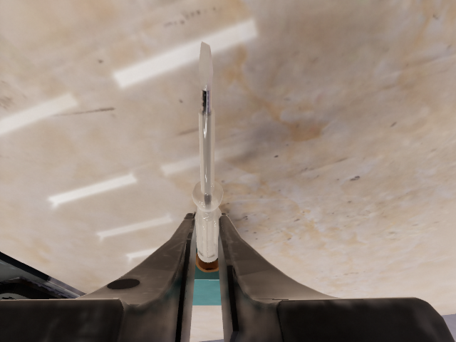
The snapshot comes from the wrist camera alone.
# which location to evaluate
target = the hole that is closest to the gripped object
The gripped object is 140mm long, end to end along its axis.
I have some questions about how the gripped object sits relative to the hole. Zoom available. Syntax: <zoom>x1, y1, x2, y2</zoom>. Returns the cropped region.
<zoom>160, 190, 260, 290</zoom>
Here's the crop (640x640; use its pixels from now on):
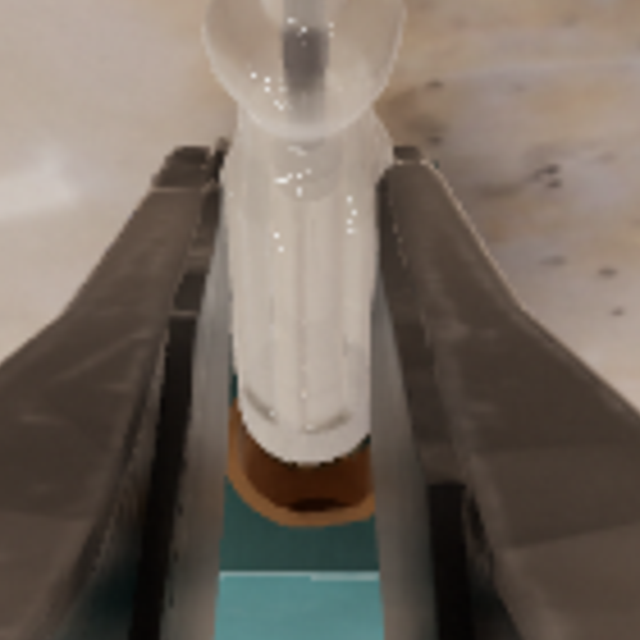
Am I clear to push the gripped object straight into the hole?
Not yet. Tilt the gripped object's rear end 5° to the far side, pivoting on its leading end. Move the gripped object 2.1 mm to the near side. Then slide it straight in.
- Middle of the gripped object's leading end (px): [310, 417]
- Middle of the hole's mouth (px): [315, 441]
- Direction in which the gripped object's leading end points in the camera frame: [-0.05, 0.64, 0.77]
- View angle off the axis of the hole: 26°
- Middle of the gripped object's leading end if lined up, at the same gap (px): [315, 436]
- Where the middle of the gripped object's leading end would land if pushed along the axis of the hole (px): [310, 422]
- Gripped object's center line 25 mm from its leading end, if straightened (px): [306, 291]
